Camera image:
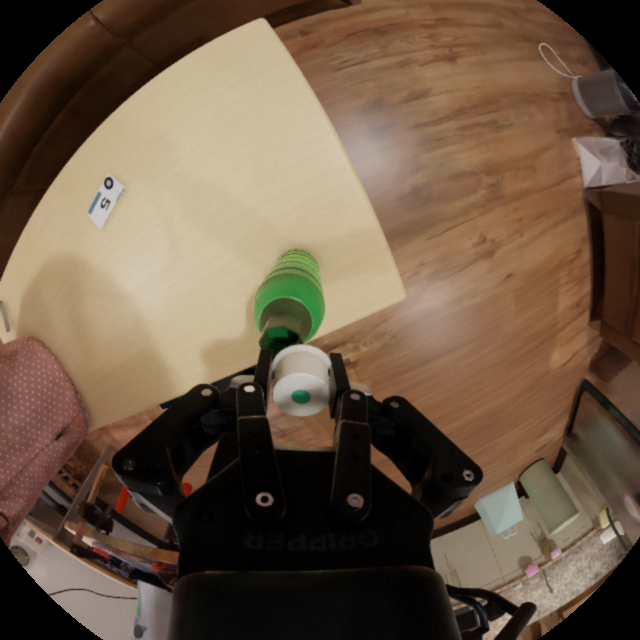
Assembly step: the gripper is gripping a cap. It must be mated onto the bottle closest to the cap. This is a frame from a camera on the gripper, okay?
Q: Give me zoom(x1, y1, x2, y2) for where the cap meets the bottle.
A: zoom(230, 280, 370, 420)
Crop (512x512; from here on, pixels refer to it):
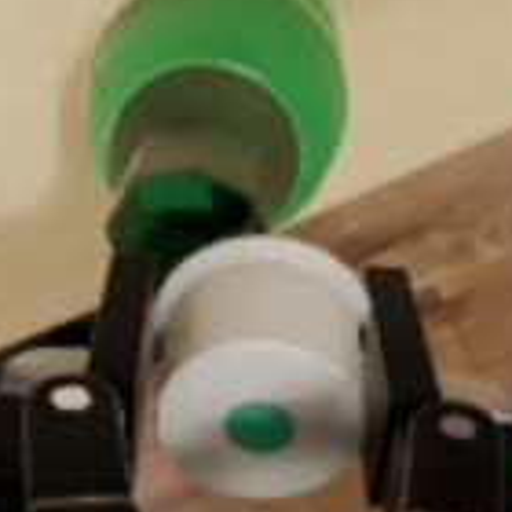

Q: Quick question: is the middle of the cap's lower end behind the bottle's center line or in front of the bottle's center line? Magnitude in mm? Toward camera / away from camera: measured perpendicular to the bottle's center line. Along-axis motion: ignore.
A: 4 mm behind

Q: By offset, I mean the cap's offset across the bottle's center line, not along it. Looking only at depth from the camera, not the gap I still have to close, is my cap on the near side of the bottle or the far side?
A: It's on the far side.
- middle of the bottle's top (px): (187, 239)
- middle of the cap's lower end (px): (263, 329)
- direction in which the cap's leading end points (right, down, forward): [-0.03, -0.43, 0.90]
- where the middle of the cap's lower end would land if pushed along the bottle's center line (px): (266, 271)
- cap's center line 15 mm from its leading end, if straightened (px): (260, 387)
